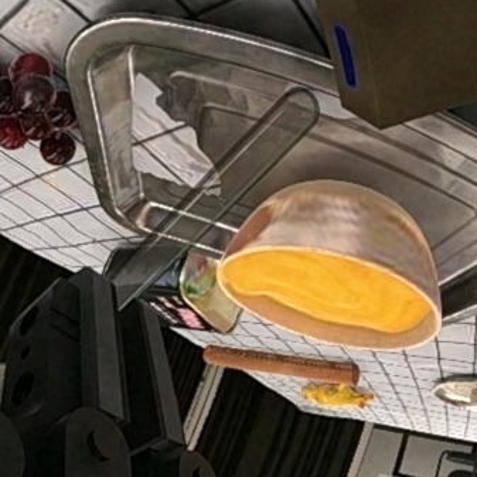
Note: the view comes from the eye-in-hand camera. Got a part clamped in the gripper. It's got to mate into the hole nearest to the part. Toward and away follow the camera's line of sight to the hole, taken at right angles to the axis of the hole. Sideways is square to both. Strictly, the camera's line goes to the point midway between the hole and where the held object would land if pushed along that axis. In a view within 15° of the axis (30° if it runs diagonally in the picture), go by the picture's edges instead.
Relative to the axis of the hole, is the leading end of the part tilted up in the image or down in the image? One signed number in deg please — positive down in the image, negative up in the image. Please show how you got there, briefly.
Leading end at [315, 95]
50 mm back along its center line: [154, 257]
If it were straight, that would be at [95, 178]
The difference has a component of 96.9 px down in the image
At about 4.69 px/mm, that's 96.9 / 4.69 = 20.7 mm
Its tail end leans asin(20.7 / 50) = 24° that way, so its leading end points up in the image
Answer: -24
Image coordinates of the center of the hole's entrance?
[346, 57]
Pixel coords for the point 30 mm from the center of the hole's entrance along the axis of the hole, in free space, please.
[224, 96]
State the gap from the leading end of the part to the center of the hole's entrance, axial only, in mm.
11.3 mm
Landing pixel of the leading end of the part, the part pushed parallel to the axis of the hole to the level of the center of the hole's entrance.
[358, 82]
